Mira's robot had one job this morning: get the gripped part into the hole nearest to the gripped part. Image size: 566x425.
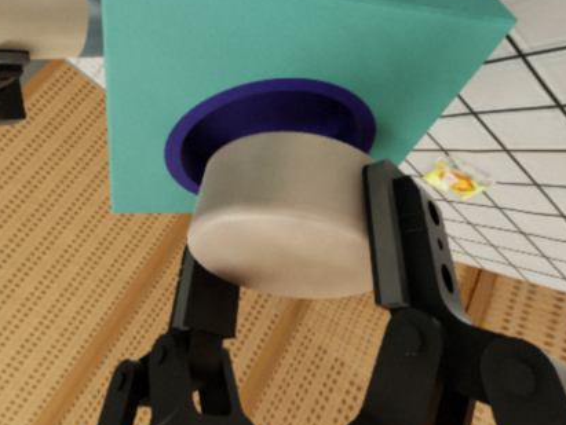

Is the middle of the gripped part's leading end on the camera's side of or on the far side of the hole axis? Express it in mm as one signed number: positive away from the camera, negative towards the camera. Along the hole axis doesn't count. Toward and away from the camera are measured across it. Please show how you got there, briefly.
Leading end at x=295, y=188, hole at x=272, y=153
Gap along the axis ≈ 15.2 mm
Pushed straight in, it lands at x=288, y=152
Its miss has a component of 2.4 px away from the camera
Scale that way ≈ 1.51 px/mm
Offset = 2.4 / 1.51 = 1.6 mm
Answer: 1.6
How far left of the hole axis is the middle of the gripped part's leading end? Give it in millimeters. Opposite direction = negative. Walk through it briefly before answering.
Leading end at x=295, y=188, hole at x=272, y=153
Gap along the axis ≈ 15.2 mm
Pushed straight in, it lands at x=288, y=152
Its miss has a component of 15.1 px right
Scale that way ≈ 2.68 px/mm
Offset = 15.1 / 2.68 = 5.6 mm
Answer: -5.6
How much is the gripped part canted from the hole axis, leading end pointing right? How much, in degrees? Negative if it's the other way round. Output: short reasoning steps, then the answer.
Leading end at x=295, y=188
20 mm back along its center line: x=290, y=244
If it were straight, that would be at x=307, y=244
The difference has a component of 16.5 px left
At about 3.18 px/mm, that's 16.5 / 3.18 = 5.2 mm
Its rear end leans asin(5.2 / 20) = 15° that way, so its leading end points right
Answer: 15
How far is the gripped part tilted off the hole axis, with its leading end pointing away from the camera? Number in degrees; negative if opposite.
3
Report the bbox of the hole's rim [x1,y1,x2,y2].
[180, 90, 361, 198]
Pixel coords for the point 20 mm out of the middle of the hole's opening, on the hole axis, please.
x=281, y=201
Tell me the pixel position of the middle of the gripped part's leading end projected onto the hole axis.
x=279, y=189
